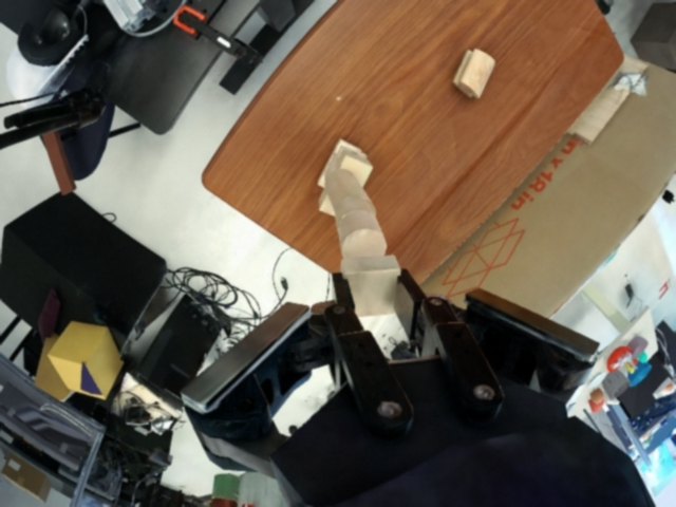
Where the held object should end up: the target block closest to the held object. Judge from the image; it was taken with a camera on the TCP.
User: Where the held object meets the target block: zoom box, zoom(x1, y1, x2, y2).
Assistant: zoom(290, 200, 410, 320)
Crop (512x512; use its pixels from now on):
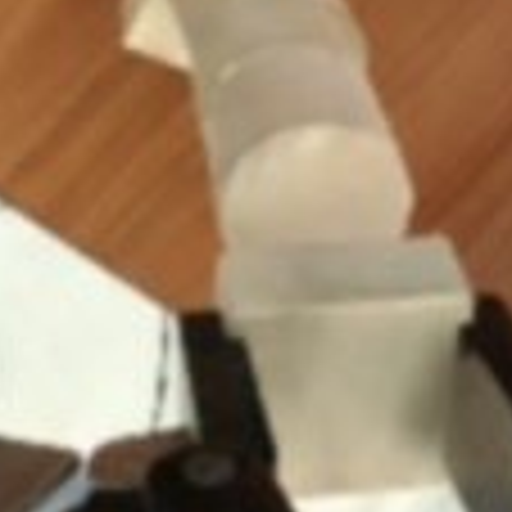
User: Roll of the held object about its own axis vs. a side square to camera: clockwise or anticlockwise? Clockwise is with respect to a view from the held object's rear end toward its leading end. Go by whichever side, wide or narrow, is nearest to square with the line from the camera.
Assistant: Clockwise
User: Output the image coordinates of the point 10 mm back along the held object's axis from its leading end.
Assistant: (341,383)
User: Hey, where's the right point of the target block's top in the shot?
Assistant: (411,185)
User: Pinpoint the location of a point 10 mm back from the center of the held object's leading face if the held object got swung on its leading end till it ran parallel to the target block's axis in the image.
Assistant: (339,382)
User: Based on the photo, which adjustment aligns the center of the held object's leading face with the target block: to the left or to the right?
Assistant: Right
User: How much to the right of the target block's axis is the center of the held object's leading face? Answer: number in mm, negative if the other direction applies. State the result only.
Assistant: -2.9
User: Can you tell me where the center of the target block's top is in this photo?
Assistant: (315,211)
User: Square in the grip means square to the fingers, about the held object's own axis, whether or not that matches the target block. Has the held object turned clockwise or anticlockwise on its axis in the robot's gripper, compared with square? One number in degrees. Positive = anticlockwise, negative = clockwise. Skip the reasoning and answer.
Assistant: 1.4
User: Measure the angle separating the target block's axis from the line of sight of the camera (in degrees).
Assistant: 30.1°
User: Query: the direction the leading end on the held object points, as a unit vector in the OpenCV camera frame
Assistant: [-0.09, -0.51, 0.86]
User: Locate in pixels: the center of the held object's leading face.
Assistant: (328,337)
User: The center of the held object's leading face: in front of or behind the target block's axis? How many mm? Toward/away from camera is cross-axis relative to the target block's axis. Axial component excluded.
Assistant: Behind, 2.3 mm
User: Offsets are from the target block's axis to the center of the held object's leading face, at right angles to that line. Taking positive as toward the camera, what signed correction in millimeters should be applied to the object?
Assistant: +2.3 mm
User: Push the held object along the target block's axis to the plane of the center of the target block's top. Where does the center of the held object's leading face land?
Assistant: (300,228)
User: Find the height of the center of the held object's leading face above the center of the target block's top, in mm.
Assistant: 28.6 mm
